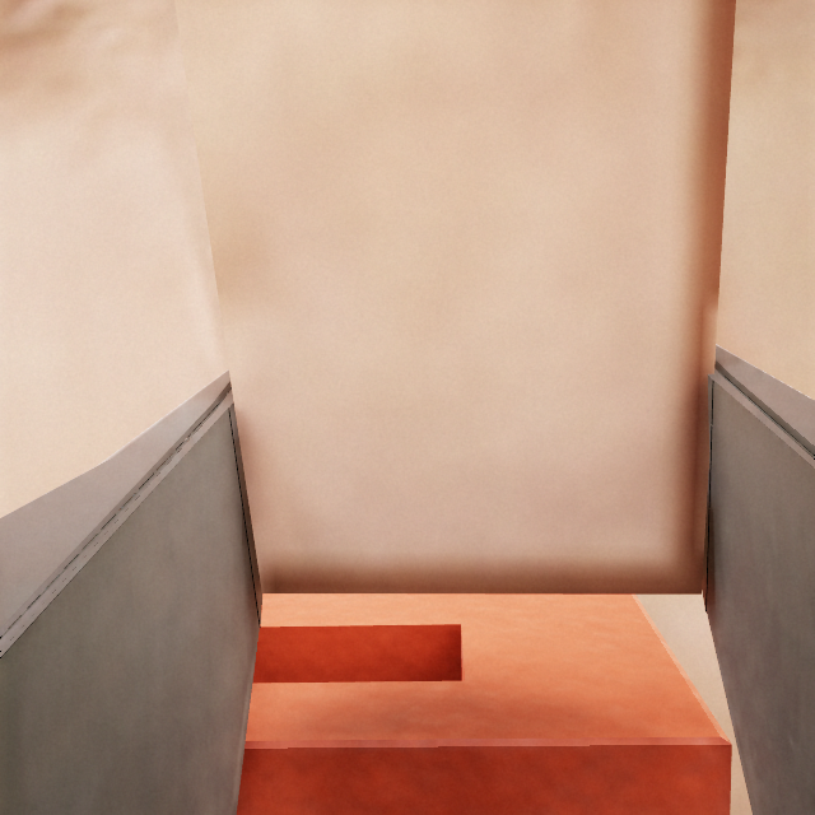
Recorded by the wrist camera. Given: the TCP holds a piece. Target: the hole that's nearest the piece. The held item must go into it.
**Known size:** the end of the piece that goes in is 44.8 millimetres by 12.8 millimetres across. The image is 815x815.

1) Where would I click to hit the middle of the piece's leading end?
(477,578)

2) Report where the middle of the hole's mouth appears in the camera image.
(272,652)

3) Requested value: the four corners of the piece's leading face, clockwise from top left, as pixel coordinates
(288,564), (671,555), (702,594), (262,603)

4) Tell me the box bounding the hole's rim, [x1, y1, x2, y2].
[57, 624, 465, 685]

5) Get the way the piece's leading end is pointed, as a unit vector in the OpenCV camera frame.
[0.05, 0.99, 0.12]

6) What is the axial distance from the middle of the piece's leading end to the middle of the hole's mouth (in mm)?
16.0 mm

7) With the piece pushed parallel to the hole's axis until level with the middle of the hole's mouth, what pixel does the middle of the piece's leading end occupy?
(480,720)

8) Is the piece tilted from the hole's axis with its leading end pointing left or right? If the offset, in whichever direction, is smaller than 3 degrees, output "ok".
ok

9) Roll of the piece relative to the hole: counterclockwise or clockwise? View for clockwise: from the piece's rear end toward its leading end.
clockwise

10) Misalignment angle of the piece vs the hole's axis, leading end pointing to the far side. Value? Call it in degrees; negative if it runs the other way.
-1

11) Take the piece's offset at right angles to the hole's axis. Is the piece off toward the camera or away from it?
toward
